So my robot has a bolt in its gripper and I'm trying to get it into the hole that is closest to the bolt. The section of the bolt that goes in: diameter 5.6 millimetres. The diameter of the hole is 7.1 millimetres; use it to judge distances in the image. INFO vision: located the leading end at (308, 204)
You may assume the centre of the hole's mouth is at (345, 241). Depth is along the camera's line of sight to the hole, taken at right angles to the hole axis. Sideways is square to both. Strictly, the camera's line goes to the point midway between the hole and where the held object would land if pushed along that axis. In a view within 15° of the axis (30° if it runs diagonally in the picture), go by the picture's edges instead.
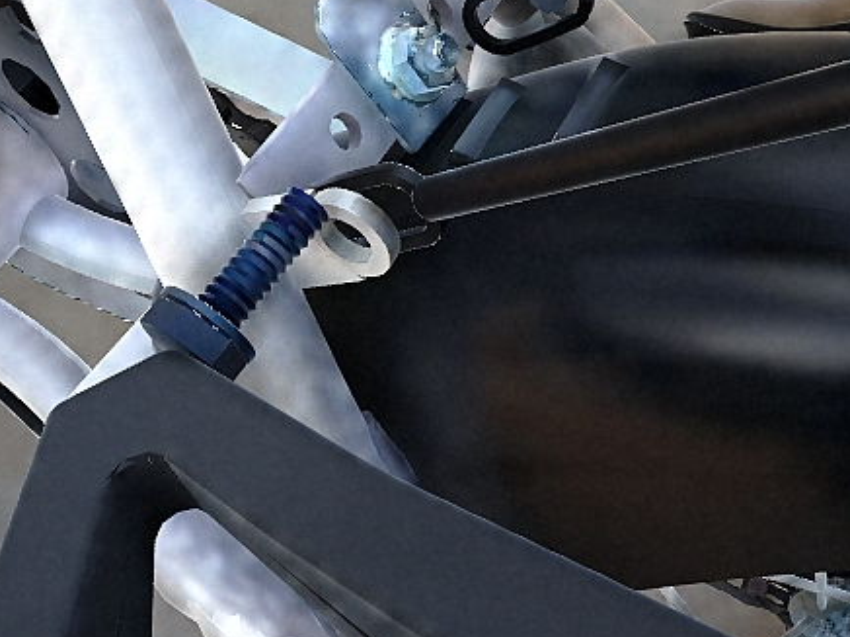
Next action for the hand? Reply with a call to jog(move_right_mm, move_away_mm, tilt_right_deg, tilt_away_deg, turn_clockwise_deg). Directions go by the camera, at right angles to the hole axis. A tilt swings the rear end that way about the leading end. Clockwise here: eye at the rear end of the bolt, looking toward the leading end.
jog(5.9, 5.5, 2, -14, 0)
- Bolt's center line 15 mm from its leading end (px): (223, 306)
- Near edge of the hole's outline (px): (356, 228)
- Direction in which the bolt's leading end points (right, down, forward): [0.55, -0.76, 0.35]
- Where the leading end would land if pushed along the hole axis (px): (320, 189)
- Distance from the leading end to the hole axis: 8.1 mm
